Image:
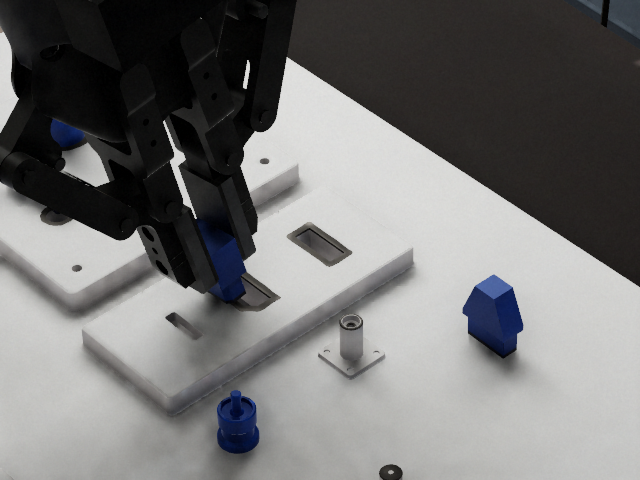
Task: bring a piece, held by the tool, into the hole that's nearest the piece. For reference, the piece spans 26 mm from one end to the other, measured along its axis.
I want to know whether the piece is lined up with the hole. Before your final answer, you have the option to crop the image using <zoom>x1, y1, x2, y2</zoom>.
<zoom>140, 210, 300, 370</zoom>
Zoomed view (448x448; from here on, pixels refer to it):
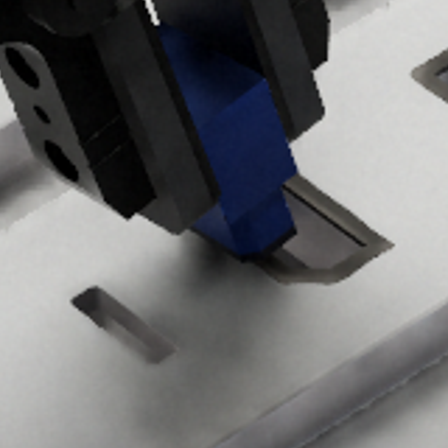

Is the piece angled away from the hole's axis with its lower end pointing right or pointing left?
right

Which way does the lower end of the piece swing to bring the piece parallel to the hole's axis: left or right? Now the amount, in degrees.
13 deg left

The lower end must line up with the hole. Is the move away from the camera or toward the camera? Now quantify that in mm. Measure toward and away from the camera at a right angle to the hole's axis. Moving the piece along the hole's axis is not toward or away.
2 mm away

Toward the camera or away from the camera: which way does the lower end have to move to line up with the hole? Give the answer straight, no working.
away

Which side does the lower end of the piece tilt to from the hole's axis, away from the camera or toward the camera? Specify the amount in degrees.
1 deg toward
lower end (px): (235, 226)
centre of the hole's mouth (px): (290, 227)
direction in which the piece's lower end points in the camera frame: [0.25, 0.74, 0.63]
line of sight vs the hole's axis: 48 deg
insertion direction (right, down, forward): [0.02, 0.76, 0.65]
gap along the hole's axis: 3 mm
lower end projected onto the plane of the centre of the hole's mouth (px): (236, 242)
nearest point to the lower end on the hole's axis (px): (289, 211)
